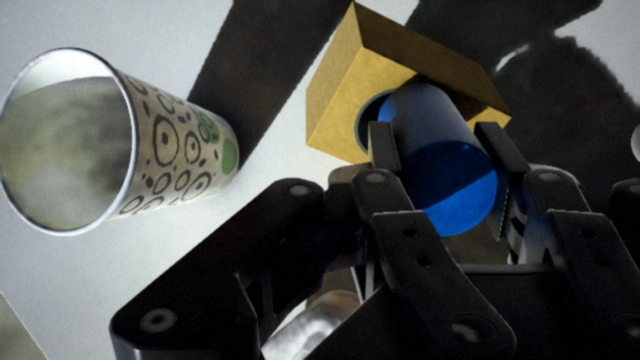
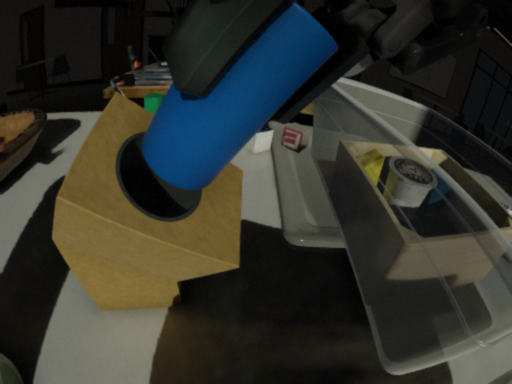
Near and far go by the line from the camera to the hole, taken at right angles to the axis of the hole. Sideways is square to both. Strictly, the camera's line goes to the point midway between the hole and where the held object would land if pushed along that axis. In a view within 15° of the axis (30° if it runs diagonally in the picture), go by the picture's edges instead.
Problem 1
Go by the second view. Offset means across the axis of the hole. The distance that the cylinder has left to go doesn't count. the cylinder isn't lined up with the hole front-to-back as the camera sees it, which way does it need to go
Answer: forward, toward the camera
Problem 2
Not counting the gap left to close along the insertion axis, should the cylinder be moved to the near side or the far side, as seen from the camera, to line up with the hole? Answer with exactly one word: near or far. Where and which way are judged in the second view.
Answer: near
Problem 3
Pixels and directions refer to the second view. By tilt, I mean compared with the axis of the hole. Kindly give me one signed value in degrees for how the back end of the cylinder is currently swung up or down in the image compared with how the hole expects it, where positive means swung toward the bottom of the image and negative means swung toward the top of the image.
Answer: -10°
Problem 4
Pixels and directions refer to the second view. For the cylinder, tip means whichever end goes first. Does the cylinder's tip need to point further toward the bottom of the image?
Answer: No
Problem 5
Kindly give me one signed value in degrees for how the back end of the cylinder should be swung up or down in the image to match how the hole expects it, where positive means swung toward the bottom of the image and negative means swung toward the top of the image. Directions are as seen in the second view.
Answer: +10°
